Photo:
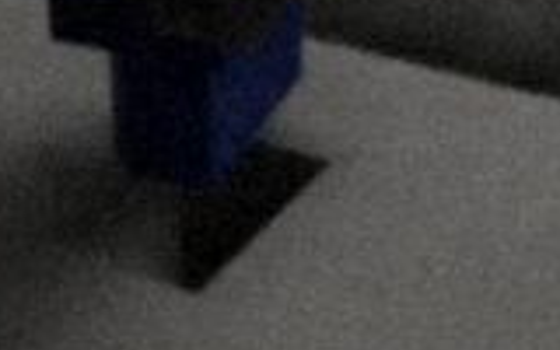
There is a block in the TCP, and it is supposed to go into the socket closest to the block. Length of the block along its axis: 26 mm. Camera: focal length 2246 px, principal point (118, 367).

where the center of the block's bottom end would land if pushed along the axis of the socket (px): (205, 164)
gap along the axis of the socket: 0.003 m
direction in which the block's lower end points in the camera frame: [0.05, 0.81, 0.58]
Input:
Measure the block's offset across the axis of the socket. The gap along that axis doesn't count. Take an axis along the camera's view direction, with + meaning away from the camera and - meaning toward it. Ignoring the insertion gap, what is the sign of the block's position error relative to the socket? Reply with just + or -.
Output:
+
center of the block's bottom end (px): (205, 121)
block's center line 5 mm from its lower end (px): (203, 56)
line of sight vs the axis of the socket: 58°
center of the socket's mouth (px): (201, 204)
